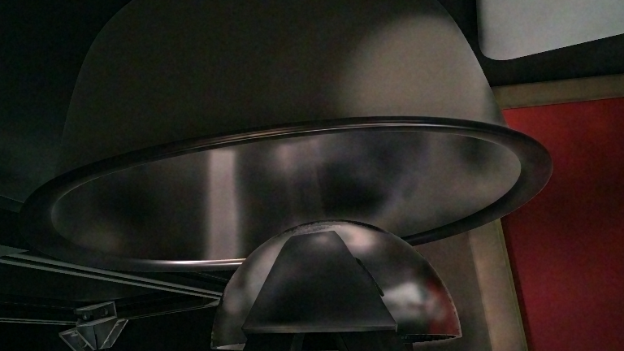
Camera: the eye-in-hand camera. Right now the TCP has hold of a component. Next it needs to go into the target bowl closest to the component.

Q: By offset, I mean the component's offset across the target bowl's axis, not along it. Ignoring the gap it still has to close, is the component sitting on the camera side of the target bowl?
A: No

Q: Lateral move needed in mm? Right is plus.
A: -9 mm

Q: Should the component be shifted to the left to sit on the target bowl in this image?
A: Yes

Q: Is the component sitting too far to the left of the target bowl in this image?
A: No

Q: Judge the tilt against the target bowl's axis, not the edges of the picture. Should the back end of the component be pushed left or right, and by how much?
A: Right, 4°

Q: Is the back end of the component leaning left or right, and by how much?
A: Left, 4°

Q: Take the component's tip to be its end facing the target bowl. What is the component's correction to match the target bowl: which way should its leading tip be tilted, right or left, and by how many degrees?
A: Left, 4 degrees
